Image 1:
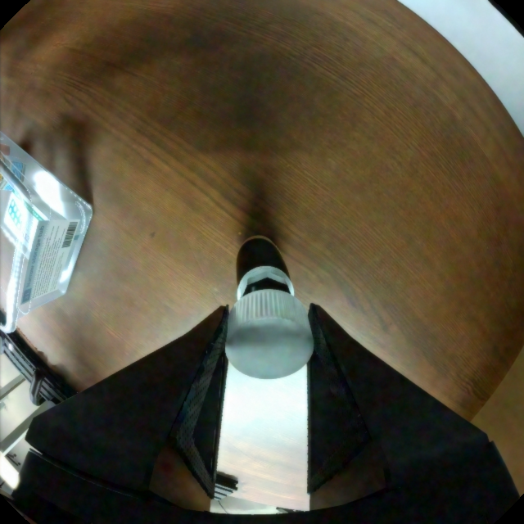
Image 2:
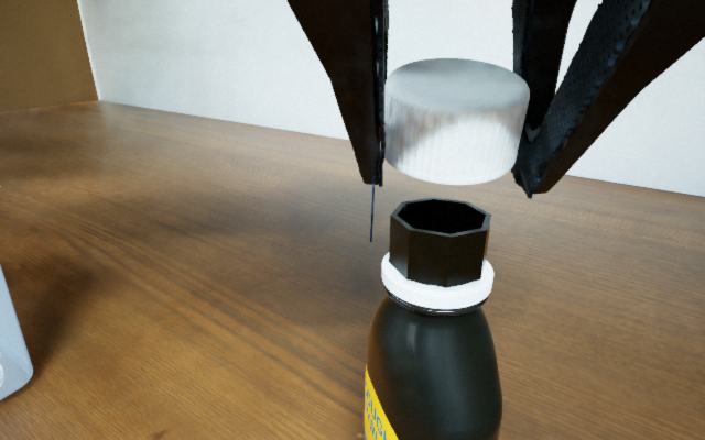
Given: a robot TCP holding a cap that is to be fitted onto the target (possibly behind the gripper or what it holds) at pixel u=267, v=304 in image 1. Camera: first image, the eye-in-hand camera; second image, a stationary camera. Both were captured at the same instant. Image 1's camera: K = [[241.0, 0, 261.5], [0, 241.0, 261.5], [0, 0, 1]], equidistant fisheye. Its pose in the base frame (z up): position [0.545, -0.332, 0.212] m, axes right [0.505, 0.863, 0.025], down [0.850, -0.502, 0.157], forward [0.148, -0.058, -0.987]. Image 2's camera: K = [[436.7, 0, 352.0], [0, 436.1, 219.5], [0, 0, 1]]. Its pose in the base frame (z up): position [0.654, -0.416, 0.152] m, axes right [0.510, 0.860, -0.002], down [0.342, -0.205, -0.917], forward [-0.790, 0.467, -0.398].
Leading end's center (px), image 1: (268, 323)
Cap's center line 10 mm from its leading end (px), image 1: (269, 340)
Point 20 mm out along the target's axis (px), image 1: (269, 322)
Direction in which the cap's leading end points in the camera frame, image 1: [-0.02, -0.40, 0.92]
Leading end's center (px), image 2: (446, 149)
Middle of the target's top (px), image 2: (441, 215)
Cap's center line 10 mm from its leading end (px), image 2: (452, 108)
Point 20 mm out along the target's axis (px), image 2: (448, 135)
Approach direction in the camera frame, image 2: [0.00, 0.92, 0.40]
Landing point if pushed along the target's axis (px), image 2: (440, 217)
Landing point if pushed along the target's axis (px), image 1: (266, 308)

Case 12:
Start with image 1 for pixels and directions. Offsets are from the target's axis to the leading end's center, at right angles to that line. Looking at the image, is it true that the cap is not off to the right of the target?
Yes

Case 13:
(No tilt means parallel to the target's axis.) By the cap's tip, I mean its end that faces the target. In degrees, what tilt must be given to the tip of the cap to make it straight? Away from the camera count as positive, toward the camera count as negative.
+14°

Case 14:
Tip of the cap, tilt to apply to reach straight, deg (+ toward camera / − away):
-14°

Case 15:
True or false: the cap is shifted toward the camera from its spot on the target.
False

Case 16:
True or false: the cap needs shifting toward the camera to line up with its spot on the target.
True

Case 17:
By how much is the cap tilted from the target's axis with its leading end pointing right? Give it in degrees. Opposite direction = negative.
2

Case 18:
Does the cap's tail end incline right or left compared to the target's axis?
Left
